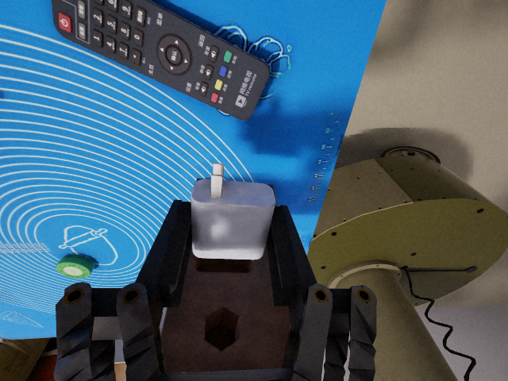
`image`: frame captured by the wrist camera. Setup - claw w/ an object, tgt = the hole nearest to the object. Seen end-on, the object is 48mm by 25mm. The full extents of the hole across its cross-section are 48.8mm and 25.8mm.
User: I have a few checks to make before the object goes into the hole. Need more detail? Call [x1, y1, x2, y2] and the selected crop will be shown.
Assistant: [100, 160, 280, 340]
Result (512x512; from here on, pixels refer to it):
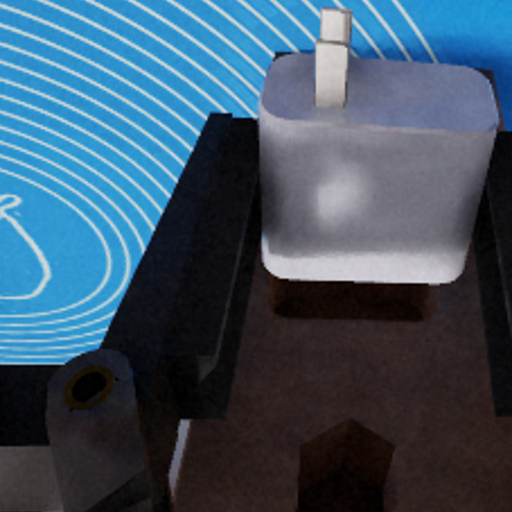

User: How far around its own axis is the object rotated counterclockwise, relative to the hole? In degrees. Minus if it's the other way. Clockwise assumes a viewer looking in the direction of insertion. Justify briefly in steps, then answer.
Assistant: Across its leading end, its midline runs from [266, 236] to [462, 243]
Matched to the hole, that would run from [266, 236] to [462, 243]
So it's rolled about 0°
=> 0

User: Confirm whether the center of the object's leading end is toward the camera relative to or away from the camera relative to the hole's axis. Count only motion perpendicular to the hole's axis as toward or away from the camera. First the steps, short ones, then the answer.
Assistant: Leading end at [366, 240], hole at [355, 278]
Gap along the axis ≈ 31.6 mm
Pushed straight in, it lands at [356, 310]
Its miss has a component of 31.4 px toward the camera
Scale that way ≈ 3.15 px/mm
Offset = 31.4 / 3.15 = 10.0 mm
=> toward

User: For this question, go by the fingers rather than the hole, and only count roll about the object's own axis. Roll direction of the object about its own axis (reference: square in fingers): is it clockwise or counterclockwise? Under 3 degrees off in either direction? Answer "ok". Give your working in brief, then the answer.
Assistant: Across its leading end, its midline runs from [266, 236] to [462, 243]
Square in the fingers, that would run from [266, 236] to [462, 243]
So it's rolled about 0°
=> ok

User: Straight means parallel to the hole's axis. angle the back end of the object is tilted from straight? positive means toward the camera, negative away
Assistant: -4°

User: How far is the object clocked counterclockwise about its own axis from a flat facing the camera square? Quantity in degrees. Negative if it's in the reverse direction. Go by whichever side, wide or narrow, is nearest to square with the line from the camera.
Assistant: 3
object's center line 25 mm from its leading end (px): [374, 163]
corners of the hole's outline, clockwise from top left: [275, 238], [435, 245], [441, 322], [262, 317]
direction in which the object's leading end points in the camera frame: [-0.13, 0.82, 0.56]
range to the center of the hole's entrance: 19.1 cm
